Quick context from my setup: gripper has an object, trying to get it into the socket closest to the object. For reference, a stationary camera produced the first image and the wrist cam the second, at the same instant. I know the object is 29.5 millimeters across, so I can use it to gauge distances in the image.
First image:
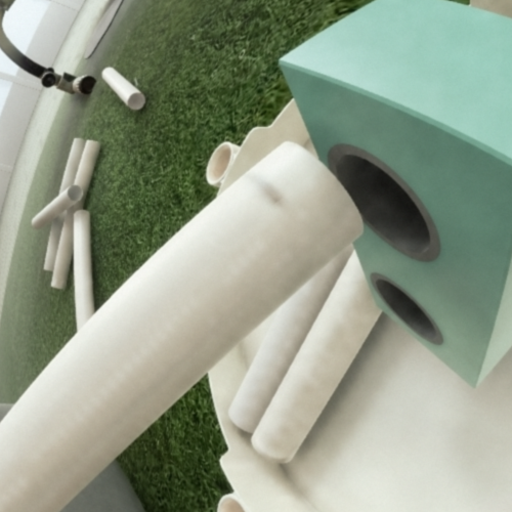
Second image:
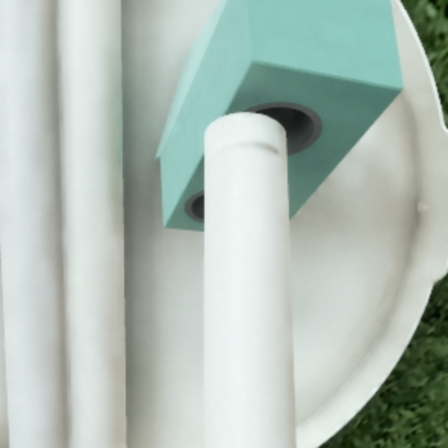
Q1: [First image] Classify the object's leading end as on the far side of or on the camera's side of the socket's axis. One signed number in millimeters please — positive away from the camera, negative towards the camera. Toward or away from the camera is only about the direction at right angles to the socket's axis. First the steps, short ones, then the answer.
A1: The first image: leading end at [322, 188], socket at [381, 205]
The second image: leading end at [245, 136], socket at [274, 131]
Let g be the gap along the axis, d the offset away from the first image's camera, and s the offset downward in the first image
s ≈ -12.5 mm
In the first image it looks 7.5 mm out along the axis: 0.93 g + 0.37 d + 0.03 s = 7.5
In the second image it looks -10.6 mm across the axis (right is positive): -0.89 d + 0.46 s = -10.6
Solving: g = 6.3 mm, d = 5.4 mm
=> +5.4

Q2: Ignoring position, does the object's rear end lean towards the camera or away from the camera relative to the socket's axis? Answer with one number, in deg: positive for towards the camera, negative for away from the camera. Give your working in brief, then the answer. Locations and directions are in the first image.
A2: If it were straight, the object would be seen about 72° from end-on
It's seen about 75° from end-on
Its rear end leans 75 - 72 = 3° away from the camera, so its leading end points towards the camera
=> -3

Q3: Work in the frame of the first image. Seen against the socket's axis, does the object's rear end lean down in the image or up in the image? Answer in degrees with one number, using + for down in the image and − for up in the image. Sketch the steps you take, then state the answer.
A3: Leading end at [322, 188]
50 mm back along its center line: [168, 325]
If it were straight, that would be at [171, 331]
The difference has a component of 6.6 px up in the image
At about 4.15 px/mm, that's 6.6 / 4.15 = 1.6 mm
Its rear end leans asin(1.6 / 50) = 2° that way, so its leading end points down in the image
=> -2

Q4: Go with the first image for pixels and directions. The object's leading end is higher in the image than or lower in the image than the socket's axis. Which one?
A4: higher

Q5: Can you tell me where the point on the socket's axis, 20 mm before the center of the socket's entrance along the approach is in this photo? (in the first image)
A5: [321, 261]

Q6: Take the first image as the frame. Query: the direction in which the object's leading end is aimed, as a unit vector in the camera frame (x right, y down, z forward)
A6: [0.74, -0.67, 0.06]

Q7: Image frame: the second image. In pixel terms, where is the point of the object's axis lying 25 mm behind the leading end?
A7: [246, 198]

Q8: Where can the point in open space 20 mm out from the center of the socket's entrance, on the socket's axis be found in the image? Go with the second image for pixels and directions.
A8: [278, 179]

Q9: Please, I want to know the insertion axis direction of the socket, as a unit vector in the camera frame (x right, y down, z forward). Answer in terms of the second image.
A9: [-0.08, -0.96, 0.27]

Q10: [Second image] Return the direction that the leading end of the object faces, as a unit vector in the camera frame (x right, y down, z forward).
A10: [-0.02, -0.96, 0.27]

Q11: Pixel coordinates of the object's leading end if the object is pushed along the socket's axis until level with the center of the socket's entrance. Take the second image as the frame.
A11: [244, 121]

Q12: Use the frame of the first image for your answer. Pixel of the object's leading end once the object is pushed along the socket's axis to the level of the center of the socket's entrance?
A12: [340, 173]
